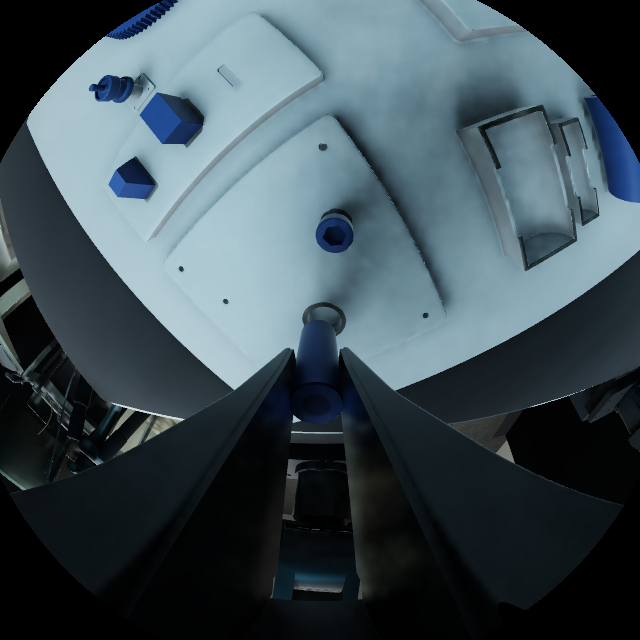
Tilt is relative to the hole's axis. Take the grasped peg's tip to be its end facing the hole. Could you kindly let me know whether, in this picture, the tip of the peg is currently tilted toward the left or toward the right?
The tip is tilted toward the left.
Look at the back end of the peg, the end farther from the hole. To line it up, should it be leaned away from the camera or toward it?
Away
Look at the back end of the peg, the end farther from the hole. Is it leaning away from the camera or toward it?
Toward it
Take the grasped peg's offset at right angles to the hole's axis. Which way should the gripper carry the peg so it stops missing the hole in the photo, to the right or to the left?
It should carry it to the right.
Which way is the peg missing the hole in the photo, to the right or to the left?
It's missing it to the left.
